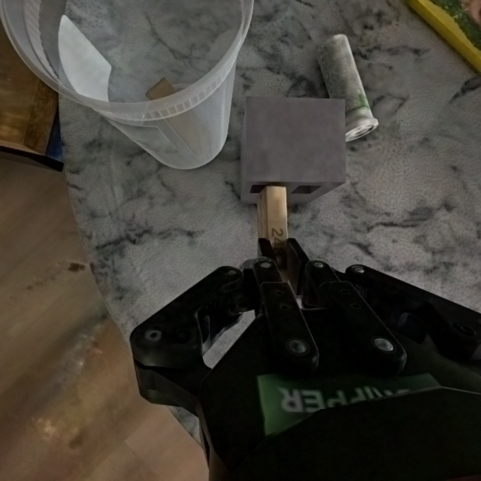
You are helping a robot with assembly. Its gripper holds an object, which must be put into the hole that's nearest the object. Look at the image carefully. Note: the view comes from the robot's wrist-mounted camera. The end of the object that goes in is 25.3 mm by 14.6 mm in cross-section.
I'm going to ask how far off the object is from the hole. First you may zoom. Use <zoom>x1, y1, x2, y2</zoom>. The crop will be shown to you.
<zoom>230, 150, 340, 260</zoom>
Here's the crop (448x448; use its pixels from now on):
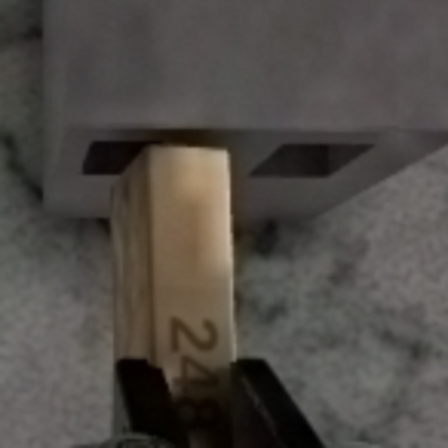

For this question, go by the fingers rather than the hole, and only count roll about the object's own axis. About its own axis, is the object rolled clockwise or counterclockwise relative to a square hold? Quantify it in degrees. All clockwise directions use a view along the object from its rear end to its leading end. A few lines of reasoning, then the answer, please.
Across its leading end, its midline runs from [126, 165] to [204, 170]
Square in the fingers, that would run from [125, 167] to [206, 168]
So it's rolled about 7° clockwise
So: clockwise, 7°

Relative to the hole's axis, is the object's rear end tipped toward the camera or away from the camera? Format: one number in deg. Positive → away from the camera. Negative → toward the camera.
-5

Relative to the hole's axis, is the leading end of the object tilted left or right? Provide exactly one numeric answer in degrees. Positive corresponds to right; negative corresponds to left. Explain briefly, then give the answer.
Leading end at [165, 167]
30 mm back along its center line: [168, 338]
If it were straight, that would be at [166, 339]
The difference has a component of 1.8 px right
At about 5.83 px/mm, that's 1.8 / 5.83 = 0.3 mm
Its rear end leans asin(0.3 / 30) = 1° that way, so its leading end points left
So: -1

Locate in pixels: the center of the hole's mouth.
[129, 159]

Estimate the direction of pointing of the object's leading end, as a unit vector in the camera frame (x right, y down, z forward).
[0.00, -0.99, 0.11]

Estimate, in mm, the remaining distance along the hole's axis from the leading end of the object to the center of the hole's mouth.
3.4 mm

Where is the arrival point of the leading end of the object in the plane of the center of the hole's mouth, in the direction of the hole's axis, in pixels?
[165, 148]
